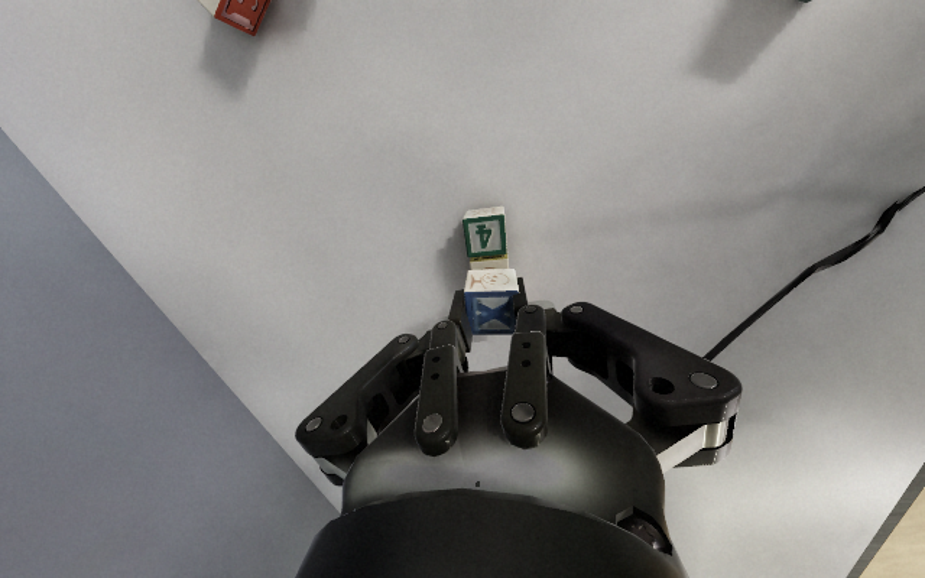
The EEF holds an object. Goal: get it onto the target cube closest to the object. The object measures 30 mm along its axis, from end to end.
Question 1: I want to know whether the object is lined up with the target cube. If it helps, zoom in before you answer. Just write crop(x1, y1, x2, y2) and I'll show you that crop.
crop(430, 220, 580, 370)
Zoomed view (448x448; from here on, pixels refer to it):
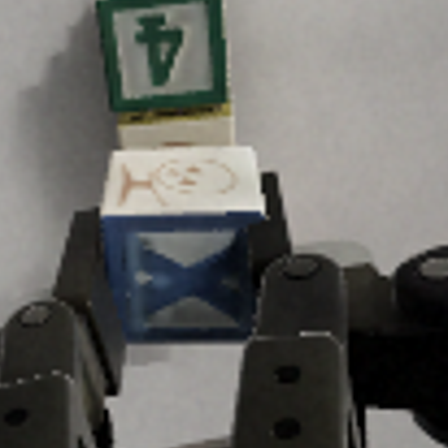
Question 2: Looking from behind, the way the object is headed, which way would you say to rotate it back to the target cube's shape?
Counterclockwise.
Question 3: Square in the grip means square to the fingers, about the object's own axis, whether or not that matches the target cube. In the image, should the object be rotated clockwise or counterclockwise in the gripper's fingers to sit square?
counterclockwise
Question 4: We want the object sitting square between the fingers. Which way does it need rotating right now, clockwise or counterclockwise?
It needs rotating counterclockwise, by 11°.
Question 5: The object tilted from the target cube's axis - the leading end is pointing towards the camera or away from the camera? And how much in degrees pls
towards, 1°
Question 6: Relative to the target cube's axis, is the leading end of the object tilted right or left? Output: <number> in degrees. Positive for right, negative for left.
-1
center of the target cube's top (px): [176, 148]
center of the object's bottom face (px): [184, 207]
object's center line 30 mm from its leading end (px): [183, 281]
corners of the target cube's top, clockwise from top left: [114, 125], [233, 113], [238, 171], [123, 181]
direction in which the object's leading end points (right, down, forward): [0.10, -0.46, 0.88]
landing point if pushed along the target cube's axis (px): [186, 149]
